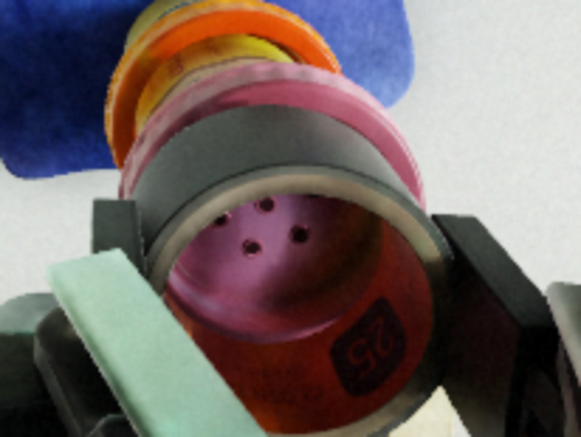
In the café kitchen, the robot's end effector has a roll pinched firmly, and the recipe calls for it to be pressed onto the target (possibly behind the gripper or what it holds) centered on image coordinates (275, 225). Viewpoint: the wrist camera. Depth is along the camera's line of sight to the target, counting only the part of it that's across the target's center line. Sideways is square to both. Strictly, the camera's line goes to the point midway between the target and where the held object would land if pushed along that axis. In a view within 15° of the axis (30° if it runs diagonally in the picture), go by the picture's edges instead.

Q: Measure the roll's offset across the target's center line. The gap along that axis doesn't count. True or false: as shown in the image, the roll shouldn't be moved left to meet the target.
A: True
